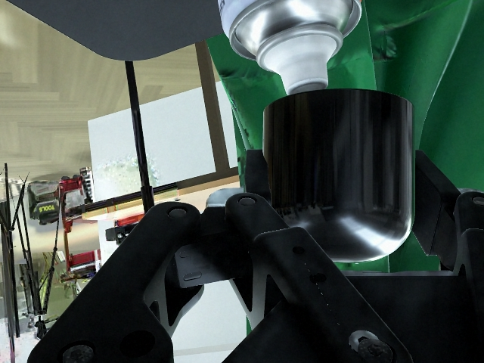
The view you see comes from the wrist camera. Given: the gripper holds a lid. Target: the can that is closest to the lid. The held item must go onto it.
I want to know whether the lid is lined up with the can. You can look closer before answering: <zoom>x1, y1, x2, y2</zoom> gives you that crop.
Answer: <zoom>234, 0, 484, 250</zoom>
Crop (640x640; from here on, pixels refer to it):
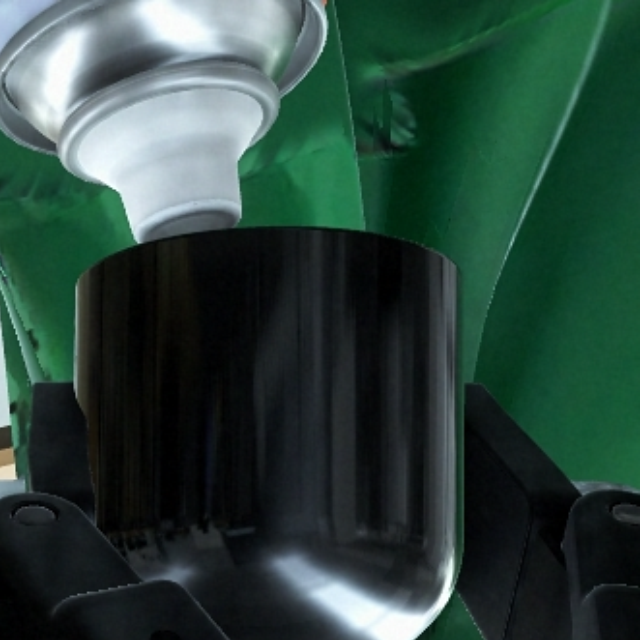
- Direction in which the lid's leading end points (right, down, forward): [0.04, -0.99, 0.15]
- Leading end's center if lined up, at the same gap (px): (203, 299)
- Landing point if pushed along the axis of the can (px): (248, 224)
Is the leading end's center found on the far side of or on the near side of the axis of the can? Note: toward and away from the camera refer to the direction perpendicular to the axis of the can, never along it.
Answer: Far side
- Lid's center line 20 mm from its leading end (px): (262, 430)
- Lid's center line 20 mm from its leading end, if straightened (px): (293, 427)
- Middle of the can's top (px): (188, 231)
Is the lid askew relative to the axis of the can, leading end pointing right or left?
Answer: Right
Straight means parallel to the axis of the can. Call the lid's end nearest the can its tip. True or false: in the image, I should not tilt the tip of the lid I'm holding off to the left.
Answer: False
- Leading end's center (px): (263, 291)
